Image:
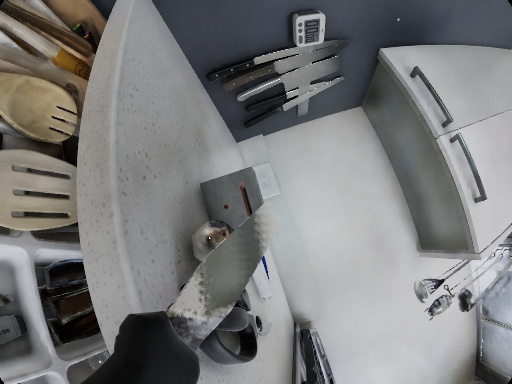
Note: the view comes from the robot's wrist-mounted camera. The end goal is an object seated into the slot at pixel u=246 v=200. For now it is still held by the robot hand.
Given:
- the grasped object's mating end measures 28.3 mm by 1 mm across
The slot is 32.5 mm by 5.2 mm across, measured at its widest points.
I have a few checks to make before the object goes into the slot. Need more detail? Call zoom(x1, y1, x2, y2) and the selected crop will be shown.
zoom(200, 120, 350, 270)
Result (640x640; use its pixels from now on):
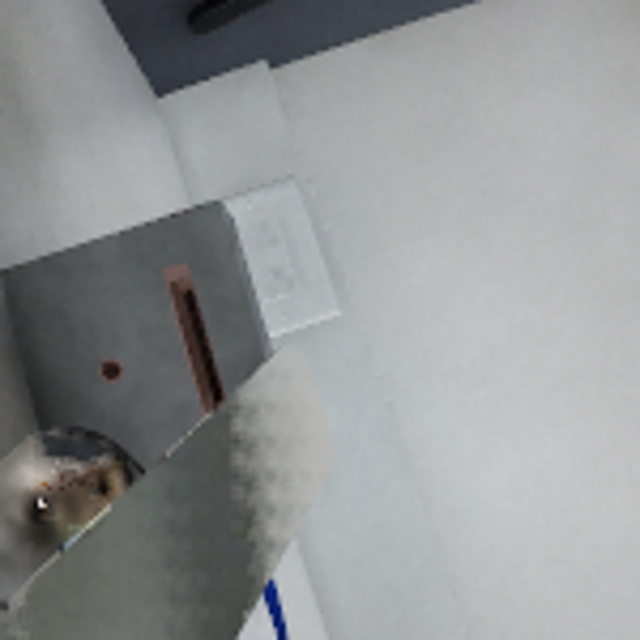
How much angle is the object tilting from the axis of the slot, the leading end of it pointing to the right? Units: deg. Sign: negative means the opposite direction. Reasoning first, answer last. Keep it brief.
Leading end at (317, 392)
50 mm back along its center line: (251, 484)
If it were straight, that would be at (304, 390)
The difference has a component of 54.2 px to the left
At about 6.12 px/mm, that's 54.2 / 6.12 = 8.9 mm
Its rear end leans asin(8.9 / 50) = 10° that way, so its leading end points to the right
Answer: 10
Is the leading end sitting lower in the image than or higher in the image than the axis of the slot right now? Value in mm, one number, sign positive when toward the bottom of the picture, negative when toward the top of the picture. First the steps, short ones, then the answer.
Leading end at (317, 392), slot at (197, 344)
Gap along the axis ≈ 19.0 mm
Pushed straight in, it lands at (320, 392)
Its miss has a component of 48.7 px toward the bottom of the picture
Scale that way ≈ 4.23 px/mm
Offset = 48.7 / 4.23 = 11.5 mm
Answer: 11.5
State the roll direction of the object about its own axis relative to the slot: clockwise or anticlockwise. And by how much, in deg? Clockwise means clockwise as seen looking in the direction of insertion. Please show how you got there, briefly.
Across its leading end, its midline runs from (305, 358) to (329, 424)
Matched to the slot, that would run from (305, 358) to (328, 425)
So it's rolled about 1° anticlockwise
Answer: anticlockwise, 1°
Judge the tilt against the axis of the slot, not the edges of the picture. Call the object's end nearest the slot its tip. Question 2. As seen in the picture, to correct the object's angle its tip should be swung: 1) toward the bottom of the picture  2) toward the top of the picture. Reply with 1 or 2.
1
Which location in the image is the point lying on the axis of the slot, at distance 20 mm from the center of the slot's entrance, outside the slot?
(181, 339)
